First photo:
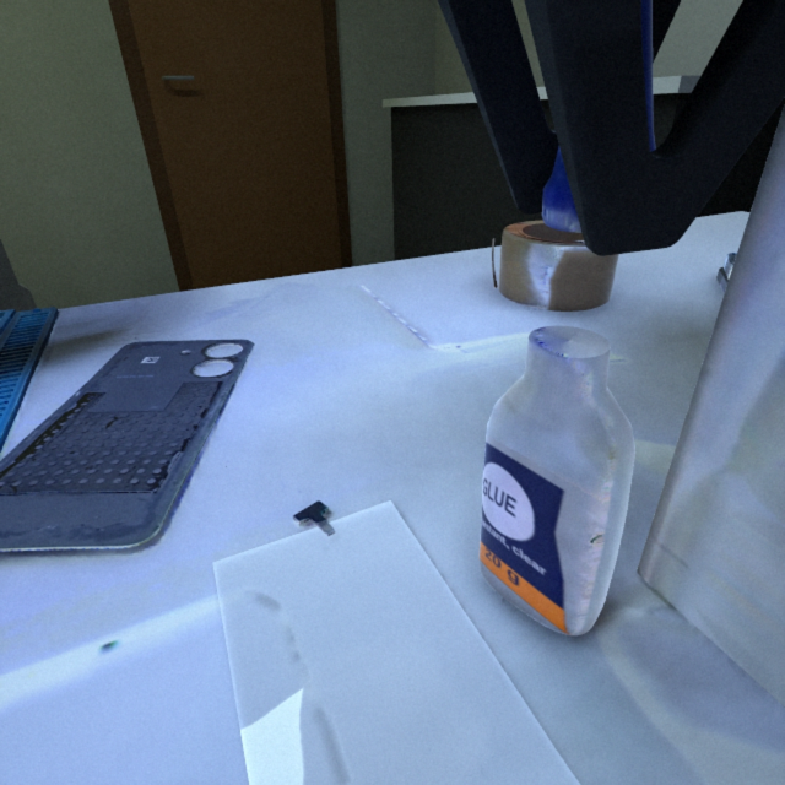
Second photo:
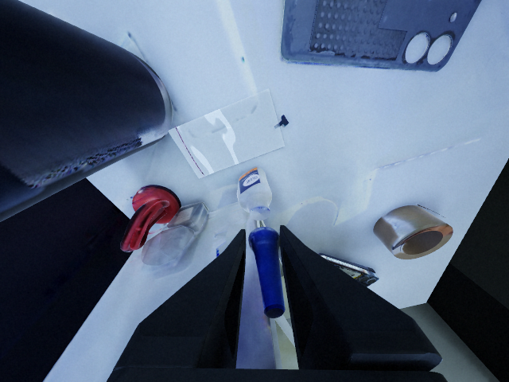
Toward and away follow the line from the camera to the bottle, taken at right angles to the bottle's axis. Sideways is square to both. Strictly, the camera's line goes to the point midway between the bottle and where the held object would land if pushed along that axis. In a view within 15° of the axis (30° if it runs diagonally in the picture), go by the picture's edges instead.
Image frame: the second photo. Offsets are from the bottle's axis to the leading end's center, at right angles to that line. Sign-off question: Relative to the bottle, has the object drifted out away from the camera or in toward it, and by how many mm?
Out away from the camera, 2 mm

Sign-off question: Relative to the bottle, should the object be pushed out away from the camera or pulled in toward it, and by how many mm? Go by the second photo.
In toward the camera, 2 mm

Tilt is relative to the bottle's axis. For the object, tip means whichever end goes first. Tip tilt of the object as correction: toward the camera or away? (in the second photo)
As correction, the tip should be tilted 7° toward the camera.

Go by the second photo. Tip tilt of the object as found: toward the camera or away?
As found, the tip is tilted 7° away from the camera.
